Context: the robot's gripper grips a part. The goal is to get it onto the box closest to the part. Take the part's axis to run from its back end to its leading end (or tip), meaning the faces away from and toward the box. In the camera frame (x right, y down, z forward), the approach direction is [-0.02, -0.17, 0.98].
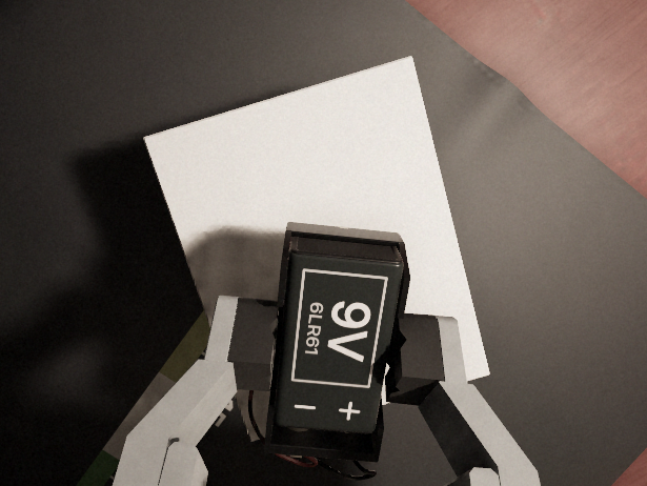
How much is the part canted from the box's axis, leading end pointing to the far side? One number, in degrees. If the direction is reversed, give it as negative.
-7.2
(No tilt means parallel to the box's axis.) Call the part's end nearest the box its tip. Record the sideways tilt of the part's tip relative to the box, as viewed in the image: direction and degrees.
Right, 2.2°
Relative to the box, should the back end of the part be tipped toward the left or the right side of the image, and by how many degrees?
Toward the right side, 2.2 degrees
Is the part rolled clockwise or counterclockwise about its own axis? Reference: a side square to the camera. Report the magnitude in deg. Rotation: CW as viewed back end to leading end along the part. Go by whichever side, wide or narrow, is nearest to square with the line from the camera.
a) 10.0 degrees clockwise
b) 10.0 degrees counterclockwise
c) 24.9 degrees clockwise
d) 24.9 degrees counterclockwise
a
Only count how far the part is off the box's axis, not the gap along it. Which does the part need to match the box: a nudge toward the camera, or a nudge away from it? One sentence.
It needs a nudge toward the camera.
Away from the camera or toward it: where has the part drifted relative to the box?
Away from it
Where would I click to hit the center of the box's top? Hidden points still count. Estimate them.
[325, 263]
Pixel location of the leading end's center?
[331, 321]
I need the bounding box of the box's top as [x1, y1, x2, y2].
[140, 53, 492, 444]
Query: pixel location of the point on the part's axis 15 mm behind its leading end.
[333, 351]
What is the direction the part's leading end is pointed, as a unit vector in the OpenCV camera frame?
[0.00, -0.30, 0.95]
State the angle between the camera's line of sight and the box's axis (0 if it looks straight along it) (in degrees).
13.9
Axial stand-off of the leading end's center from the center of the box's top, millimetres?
Unclear when looking along the axis: roughly 12 to 28 mm. A look from the side would settle it.
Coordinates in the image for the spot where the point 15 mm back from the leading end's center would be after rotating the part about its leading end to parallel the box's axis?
[334, 344]
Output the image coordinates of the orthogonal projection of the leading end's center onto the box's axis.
[329, 282]
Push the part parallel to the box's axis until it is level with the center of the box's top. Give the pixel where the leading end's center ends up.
[327, 296]
